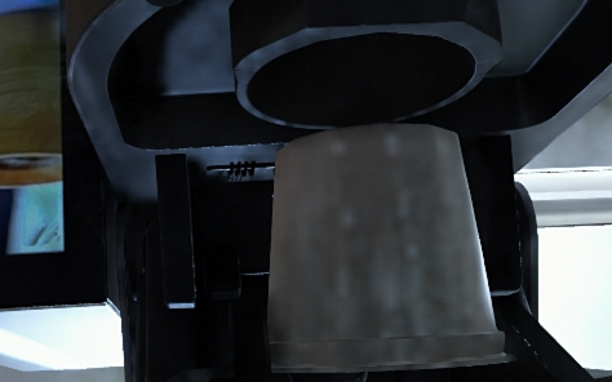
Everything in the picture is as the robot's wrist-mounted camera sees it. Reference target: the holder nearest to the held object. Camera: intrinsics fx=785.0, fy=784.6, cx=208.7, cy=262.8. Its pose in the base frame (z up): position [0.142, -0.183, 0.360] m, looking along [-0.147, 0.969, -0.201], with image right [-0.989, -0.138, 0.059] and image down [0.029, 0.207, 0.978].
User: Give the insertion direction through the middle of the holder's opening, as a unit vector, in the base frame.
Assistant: [0.00, 0.00, -1.00]

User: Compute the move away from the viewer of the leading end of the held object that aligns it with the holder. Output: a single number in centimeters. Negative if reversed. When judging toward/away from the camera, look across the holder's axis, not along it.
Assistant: -0.09

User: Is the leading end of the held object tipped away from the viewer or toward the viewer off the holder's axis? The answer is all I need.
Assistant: Toward

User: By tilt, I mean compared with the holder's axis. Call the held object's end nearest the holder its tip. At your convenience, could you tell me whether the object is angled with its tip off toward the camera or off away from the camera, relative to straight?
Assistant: Toward

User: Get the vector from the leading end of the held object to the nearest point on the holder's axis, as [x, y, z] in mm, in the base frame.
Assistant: [0.5, -0.8, 0.0]

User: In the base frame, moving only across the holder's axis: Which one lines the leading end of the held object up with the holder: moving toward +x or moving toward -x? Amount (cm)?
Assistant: 0.05 cm +x

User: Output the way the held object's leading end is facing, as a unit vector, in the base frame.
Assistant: [0.01, -0.11, -0.99]

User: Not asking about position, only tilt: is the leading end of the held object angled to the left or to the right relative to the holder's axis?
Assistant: Right

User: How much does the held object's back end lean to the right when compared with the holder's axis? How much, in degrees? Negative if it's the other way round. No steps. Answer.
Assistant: -2.0

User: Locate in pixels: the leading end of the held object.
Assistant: (366, 145)

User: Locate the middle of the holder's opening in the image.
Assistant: (358, 83)

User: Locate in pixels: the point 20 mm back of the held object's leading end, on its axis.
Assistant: (372, 242)

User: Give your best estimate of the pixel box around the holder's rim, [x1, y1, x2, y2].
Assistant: [247, 29, 474, 124]

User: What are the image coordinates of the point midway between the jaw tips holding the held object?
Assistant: (365, 339)

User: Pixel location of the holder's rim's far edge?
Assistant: (362, 122)

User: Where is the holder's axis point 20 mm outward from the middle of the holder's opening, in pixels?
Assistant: (368, 176)

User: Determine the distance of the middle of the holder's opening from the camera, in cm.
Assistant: 16.9 cm

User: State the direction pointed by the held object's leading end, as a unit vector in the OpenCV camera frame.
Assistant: [-0.05, -0.99, 0.09]

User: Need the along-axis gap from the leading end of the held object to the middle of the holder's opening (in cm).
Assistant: 1.33

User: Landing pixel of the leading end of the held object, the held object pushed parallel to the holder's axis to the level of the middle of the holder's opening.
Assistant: (359, 85)

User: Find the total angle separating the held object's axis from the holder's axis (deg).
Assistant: 6.5
